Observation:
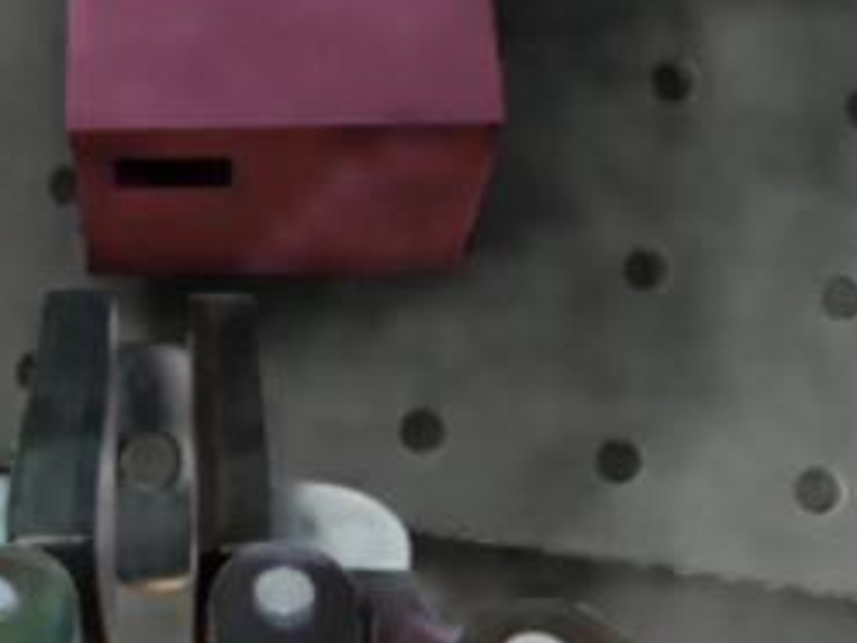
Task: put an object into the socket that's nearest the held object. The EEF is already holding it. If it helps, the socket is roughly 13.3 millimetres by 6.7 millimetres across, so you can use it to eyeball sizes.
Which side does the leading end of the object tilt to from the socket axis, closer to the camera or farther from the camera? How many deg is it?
Closer, 8.2°
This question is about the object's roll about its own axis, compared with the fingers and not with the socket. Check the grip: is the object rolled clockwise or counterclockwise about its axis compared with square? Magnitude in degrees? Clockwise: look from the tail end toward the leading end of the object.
Counterclockwise, 0.4°
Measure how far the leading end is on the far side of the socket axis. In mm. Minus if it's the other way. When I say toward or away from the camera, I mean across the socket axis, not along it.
3.1
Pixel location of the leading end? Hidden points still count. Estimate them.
(148, 346)
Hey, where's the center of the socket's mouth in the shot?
(172, 173)
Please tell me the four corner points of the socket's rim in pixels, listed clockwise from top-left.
(111, 159), (232, 157), (231, 186), (114, 188)
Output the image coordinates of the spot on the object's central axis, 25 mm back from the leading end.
(150, 581)
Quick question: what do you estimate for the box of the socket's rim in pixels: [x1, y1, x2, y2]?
[111, 157, 232, 188]
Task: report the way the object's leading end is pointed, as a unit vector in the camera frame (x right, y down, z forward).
[0.00, -0.94, 0.33]
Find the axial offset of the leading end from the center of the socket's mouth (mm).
19.7 mm
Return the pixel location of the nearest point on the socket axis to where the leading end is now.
(173, 334)
